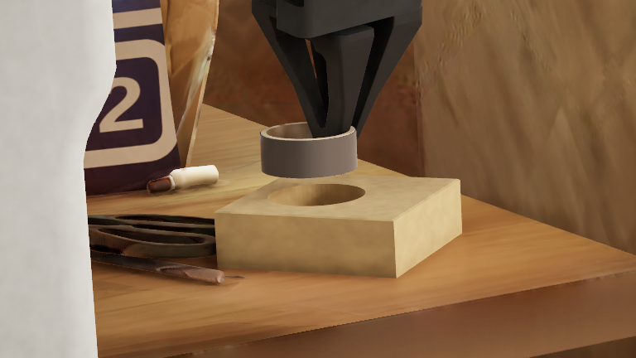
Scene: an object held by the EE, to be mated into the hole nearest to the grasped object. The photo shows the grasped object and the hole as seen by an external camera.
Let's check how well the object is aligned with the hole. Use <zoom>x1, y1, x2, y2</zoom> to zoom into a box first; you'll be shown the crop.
<zoom>210, 60, 400, 250</zoom>
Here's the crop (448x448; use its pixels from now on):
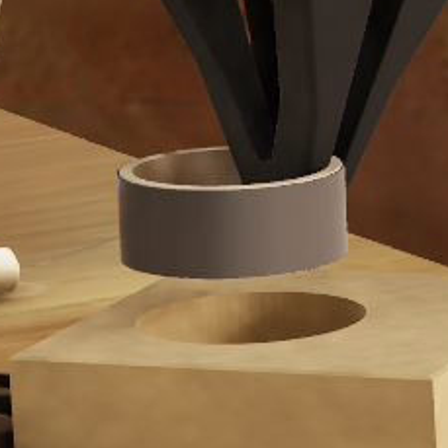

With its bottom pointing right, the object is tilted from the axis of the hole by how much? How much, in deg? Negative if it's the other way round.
-1

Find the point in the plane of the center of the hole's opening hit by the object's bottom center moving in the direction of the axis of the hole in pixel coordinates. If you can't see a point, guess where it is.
[237, 311]

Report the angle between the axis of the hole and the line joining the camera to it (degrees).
77

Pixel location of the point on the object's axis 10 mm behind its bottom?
[232, 206]

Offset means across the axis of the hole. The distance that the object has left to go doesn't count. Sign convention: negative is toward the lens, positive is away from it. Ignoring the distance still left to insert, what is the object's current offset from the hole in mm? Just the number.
6.2

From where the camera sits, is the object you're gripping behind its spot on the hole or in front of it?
Behind

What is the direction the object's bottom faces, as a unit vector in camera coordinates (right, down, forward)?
[0.04, 0.98, 0.21]

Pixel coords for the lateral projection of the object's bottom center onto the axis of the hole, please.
[247, 262]

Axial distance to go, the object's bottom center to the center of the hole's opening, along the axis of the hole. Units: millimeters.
11.1 mm

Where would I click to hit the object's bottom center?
[234, 256]

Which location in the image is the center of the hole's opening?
[251, 317]

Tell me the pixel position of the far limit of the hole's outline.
[249, 292]

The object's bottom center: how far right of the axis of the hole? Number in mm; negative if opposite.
-2.6

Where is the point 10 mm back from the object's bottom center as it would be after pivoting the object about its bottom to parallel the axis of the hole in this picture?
[231, 206]
